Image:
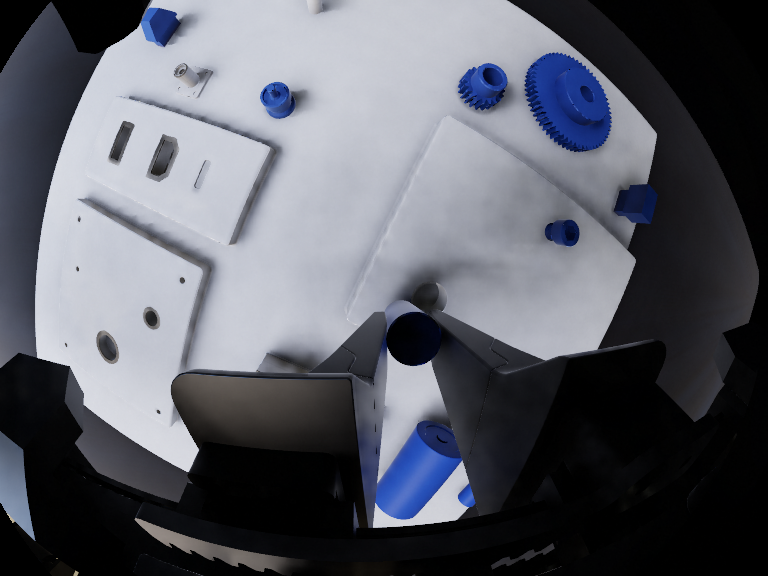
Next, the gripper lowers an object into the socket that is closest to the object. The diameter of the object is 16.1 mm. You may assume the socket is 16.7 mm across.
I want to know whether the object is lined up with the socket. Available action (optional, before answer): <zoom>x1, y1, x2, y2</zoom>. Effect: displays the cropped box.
<zoom>330, 240, 480, 390</zoom>
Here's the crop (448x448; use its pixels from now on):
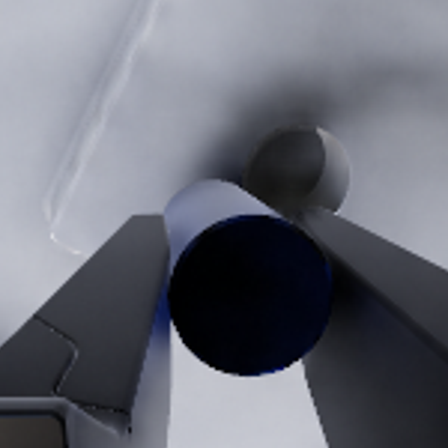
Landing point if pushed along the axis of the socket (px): (209, 229)

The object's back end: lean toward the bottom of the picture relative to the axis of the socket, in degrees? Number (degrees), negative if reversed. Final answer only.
-10
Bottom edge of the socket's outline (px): (295, 233)

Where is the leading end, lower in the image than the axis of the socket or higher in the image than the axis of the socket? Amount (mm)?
Lower, 7 mm
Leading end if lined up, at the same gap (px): (300, 183)
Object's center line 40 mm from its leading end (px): (241, 280)

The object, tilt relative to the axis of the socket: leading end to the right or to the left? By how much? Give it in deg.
Right, 4 deg
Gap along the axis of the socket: 2 mm
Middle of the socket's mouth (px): (297, 179)
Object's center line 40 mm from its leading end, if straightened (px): (268, 343)
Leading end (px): (211, 233)
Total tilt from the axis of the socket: 11 deg
